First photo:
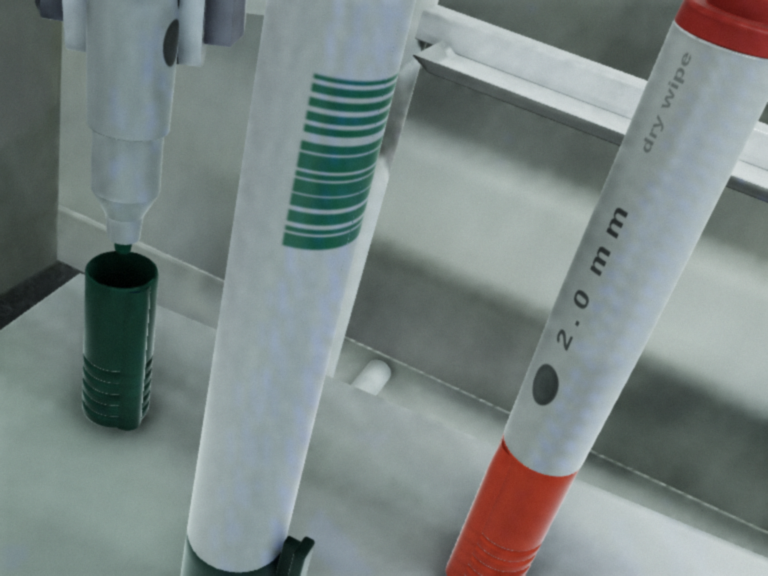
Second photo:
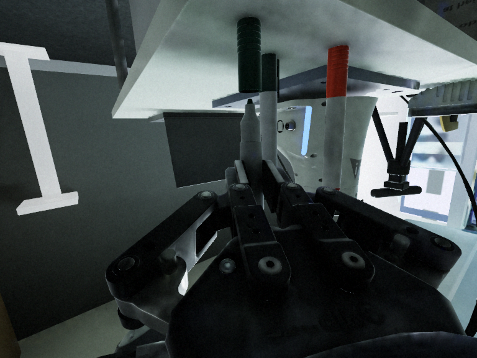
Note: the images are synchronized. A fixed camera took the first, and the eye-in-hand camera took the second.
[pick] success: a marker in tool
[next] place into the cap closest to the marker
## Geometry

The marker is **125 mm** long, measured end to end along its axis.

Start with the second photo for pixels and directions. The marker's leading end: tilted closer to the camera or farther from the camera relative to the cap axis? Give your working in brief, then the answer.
If it were straight, the marker would be seen about 83° from end-on
It's seen about 78° from end-on
Its back end leans 83 - 78 = 5° closer to the camera, so its leading end points farther from the camera
=> farther
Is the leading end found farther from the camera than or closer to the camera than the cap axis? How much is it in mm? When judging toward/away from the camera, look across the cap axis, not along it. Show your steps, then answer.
The second photo: leading end at [249, 98], cap at [249, 91]
The first photo: leading end at [122, 253], cap at [122, 270]
Let g be the gap along the axis, d the offset away from the second photo's camera, and s the offset to the right in the second photo
s ≈ -0.3 mm
In the second photo it looks 4.9 mm out along the axis: 0.99 g + 0.16 d = 4.9
In the first photo it looks 3.7 mm out along the axis: 0.82 g - 0.57 d + 0.04 s = 3.7
Solving: g = 4.9 mm, d = 0.5 mm
=> 0.5 mm farther
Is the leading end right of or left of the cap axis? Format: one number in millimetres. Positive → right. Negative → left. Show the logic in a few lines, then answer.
Leading end at [249, 98], cap at [249, 91]
Gap along the axis ≈ 4.9 mm
Pushed straight in, it lands at [249, 91]
Its miss has a component of 0.4 px left
Scale that way ≈ 1.43 px/mm
Offset = 0.4 / 1.43 = 0.3 mm
=> -0.3
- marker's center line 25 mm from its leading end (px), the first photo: [128, 149]
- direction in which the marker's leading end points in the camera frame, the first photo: [-0.20, 0.84, 0.50]
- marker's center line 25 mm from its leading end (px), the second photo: [250, 134]
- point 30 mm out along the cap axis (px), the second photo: [251, 134]
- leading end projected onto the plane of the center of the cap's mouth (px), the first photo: [121, 271]
